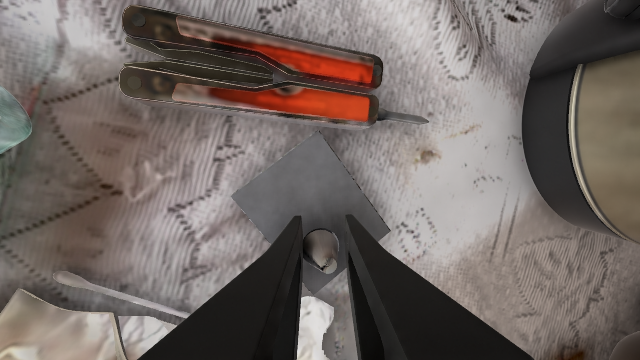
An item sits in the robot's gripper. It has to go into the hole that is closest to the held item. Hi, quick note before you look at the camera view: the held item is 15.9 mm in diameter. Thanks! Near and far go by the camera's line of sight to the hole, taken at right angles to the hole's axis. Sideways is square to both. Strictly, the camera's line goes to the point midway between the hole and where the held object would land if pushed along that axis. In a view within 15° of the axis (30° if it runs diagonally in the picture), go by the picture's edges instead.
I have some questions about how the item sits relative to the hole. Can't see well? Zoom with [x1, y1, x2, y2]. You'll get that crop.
[260, 190, 360, 290]
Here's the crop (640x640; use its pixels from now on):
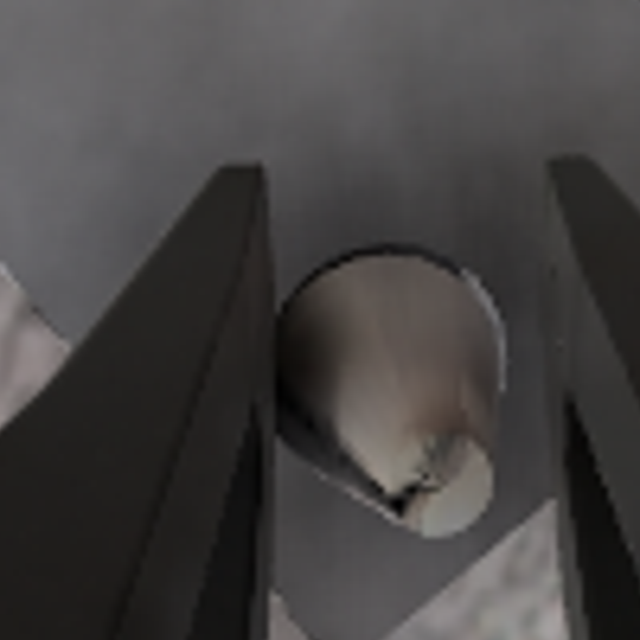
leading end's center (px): (382, 371)
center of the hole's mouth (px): (385, 366)
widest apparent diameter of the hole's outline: 253 px
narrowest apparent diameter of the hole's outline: 235 px
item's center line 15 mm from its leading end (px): (432, 463)
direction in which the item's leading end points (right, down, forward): [-0.19, -0.11, 0.97]
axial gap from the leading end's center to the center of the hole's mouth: 8 mm
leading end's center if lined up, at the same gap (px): (410, 406)
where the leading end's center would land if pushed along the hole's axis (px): (359, 333)

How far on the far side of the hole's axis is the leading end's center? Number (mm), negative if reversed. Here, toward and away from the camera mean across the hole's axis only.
-3

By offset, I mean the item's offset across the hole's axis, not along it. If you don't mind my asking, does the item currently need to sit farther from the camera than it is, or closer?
farther

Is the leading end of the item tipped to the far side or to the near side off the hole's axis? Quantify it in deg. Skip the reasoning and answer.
near side, 1.5°
